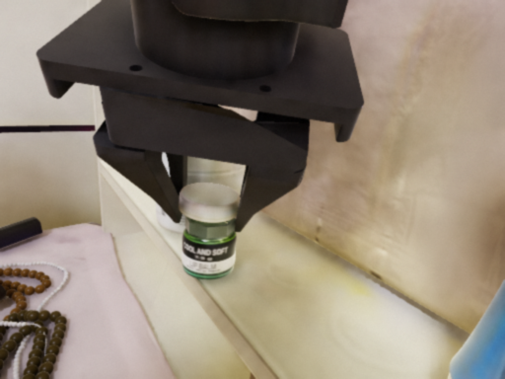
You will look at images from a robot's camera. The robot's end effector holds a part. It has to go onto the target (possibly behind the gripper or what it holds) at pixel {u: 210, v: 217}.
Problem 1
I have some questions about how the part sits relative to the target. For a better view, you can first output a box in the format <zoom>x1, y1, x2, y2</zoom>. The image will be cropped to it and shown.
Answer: <zoom>160, 170, 270, 280</zoom>
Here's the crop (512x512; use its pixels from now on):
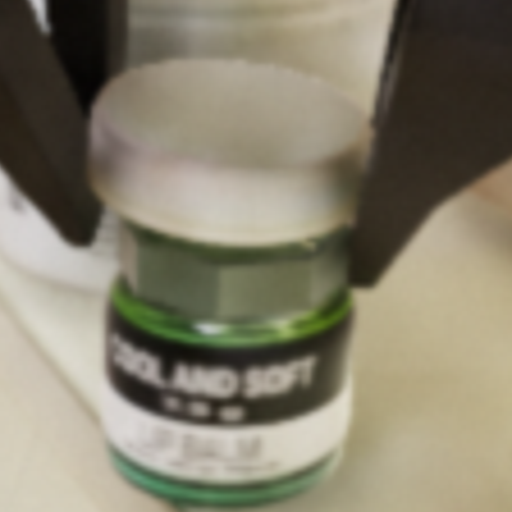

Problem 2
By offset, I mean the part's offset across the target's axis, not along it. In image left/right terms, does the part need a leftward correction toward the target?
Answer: No

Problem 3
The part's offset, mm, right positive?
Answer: -1 mm

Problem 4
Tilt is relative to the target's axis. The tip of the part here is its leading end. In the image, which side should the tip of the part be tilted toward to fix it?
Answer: Right

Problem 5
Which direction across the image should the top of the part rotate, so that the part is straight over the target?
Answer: Left

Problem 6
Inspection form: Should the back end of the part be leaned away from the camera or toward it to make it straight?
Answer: The back end should be leaned 5° away from the camera.

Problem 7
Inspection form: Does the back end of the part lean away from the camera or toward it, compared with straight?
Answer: The back end leans 5° toward the camera.

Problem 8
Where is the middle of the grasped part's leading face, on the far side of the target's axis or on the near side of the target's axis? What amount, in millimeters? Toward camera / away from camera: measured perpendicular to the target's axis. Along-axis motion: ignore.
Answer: far side, 1 mm

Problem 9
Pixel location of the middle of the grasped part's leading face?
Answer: [228, 180]

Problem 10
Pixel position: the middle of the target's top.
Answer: [236, 219]

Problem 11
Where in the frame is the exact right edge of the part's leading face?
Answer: [367, 192]

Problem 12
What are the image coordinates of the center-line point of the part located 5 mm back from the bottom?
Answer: [232, 141]

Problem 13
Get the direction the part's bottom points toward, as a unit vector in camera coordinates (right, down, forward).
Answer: [-0.14, 0.92, 0.37]

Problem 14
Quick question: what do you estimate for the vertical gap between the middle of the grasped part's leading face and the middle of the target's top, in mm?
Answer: 4 mm

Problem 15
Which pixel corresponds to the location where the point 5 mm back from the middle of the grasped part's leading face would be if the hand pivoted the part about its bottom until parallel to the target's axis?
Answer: [230, 140]

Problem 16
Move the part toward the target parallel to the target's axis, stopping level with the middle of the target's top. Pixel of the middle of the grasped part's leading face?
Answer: [226, 214]

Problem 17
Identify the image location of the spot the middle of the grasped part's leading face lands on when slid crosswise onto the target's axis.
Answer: [237, 185]

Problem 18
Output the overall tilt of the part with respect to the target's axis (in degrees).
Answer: 5°
